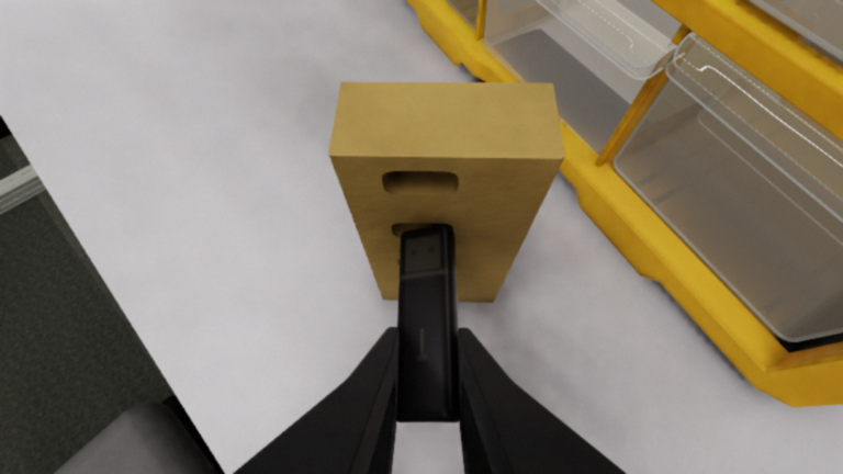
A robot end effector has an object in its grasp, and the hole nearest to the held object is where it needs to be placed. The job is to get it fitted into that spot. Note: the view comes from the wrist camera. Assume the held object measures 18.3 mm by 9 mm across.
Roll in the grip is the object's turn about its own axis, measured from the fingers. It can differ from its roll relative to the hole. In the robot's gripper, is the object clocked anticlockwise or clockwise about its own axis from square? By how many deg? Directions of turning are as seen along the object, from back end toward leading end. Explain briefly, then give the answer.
Across its leading end, its midline runs from (402, 236) to (453, 227)
Square in the fingers, that would run from (400, 232) to (454, 232)
So it's rolled about 21° anticlockwise
Final answer: Anticlockwise, 21°
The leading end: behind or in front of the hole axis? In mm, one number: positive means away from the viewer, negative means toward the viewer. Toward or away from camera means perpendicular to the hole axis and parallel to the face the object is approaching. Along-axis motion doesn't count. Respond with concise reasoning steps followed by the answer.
Leading end at (427, 232), hole at (422, 231)
Gap along the axis ≈ 0.5 mm
Pushed straight in, it lands at (427, 230)
Its miss has a component of 0.4 px toward the viewer
Scale that way ≈ 1.34 px/mm
Offset = 0.4 / 1.34 = 0.3 mm
Final answer: -0.3
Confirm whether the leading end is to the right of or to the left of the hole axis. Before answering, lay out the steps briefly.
Leading end at (427, 232), hole at (422, 231)
Gap along the axis ≈ 0.5 mm
Pushed straight in, it lands at (427, 230)
Its miss has a component of 5.1 px to the right
Scale that way ≈ 2.93 px/mm
Offset = 5.1 / 2.93 = 1.7 mm
Final answer: Right
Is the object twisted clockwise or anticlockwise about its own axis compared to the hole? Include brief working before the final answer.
Across its leading end, its midline runs from (402, 236) to (453, 227)
Matched to the hole, that would run from (400, 232) to (454, 232)
So it's rolled about 20° anticlockwise
Final answer: Anticlockwise
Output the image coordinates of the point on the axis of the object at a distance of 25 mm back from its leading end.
(427, 303)
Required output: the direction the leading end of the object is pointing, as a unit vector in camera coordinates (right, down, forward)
[0.01, -0.89, 0.46]
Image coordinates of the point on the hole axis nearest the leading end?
(422, 232)
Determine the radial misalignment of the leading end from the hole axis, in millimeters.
1.8 mm
